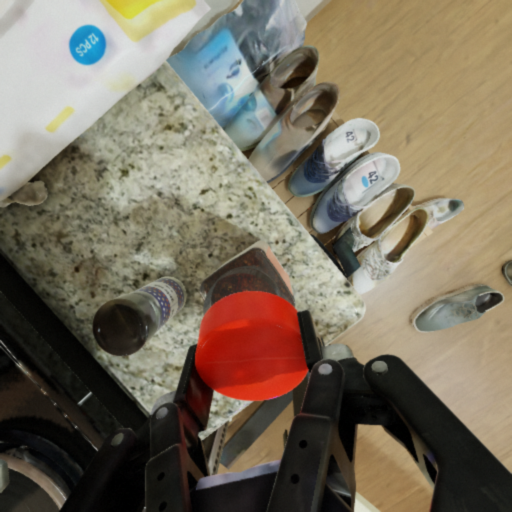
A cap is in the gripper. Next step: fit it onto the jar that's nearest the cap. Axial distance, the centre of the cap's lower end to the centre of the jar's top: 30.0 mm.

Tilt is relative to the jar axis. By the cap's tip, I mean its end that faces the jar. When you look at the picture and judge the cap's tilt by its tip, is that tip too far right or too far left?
The tip is too far left.
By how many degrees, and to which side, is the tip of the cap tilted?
10° to the left
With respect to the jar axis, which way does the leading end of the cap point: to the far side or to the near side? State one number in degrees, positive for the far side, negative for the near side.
-21
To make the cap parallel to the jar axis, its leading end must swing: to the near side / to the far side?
Far side
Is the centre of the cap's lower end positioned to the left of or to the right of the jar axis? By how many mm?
8.8 mm right
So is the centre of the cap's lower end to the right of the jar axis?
Yes
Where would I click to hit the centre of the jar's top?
(242, 312)
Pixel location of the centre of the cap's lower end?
(252, 332)
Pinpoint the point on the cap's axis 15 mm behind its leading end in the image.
(252, 353)
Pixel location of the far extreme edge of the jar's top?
(231, 348)
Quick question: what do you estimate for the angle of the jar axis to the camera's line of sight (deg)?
18
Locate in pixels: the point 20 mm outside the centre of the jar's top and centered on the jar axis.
(238, 322)
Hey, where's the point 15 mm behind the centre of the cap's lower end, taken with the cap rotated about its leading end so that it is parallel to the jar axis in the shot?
(249, 343)
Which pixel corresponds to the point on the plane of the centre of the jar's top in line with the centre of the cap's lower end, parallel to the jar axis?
(255, 314)
